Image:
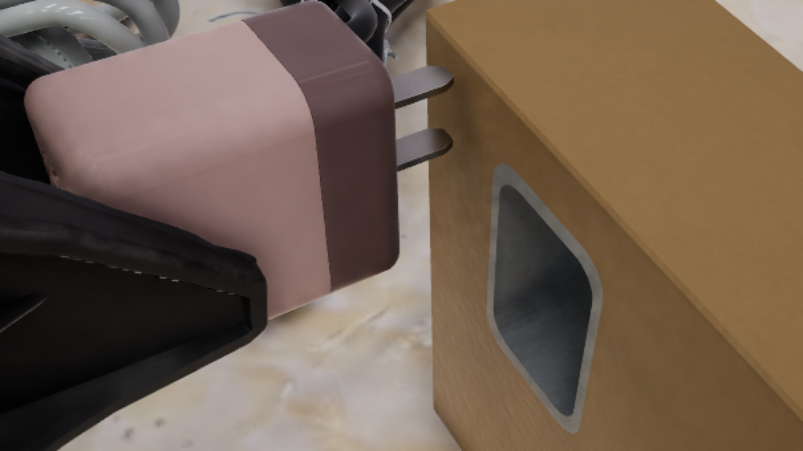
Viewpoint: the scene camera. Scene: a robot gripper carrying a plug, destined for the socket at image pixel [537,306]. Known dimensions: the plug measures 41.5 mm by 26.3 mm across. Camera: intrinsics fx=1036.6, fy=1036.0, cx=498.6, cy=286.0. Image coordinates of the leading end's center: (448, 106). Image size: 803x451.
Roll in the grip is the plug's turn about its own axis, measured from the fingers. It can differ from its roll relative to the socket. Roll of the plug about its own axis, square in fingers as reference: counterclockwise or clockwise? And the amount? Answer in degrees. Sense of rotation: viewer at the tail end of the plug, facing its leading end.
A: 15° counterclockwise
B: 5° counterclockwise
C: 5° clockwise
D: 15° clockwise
B

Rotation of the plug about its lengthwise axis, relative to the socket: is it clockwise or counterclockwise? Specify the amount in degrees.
counterclockwise, 4°

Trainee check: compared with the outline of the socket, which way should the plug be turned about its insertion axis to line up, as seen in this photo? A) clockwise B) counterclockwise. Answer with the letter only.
A

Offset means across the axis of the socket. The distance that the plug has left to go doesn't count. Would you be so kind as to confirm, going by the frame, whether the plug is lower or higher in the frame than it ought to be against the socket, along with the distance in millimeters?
Higher, 37.0 mm

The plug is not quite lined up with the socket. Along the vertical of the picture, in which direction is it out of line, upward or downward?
Upward

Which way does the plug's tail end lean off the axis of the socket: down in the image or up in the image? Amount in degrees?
up, 1°

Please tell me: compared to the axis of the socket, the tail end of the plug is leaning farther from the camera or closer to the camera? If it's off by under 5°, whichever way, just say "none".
none

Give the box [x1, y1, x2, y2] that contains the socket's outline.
[492, 171, 596, 427]

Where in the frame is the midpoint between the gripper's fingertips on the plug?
(218, 185)

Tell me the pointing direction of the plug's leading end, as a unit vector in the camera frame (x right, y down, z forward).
[0.83, -0.37, 0.41]

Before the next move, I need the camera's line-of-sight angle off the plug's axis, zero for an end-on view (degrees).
65°

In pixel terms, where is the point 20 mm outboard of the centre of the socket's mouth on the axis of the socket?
(437, 354)

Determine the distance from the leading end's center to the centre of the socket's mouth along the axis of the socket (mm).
1.9 mm

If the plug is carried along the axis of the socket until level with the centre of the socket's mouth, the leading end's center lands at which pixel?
(458, 102)

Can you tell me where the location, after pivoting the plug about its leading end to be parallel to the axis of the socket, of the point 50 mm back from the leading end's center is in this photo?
(159, 216)
